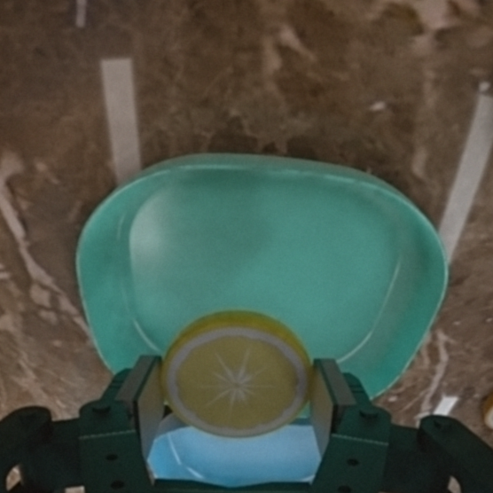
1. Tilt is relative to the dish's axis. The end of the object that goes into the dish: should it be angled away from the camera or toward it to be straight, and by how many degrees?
Toward the camera, 16°
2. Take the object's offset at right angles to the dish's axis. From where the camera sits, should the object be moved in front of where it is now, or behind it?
in front
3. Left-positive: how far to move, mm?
-6.8 mm
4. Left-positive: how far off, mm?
6.8 mm
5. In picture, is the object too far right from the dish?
No
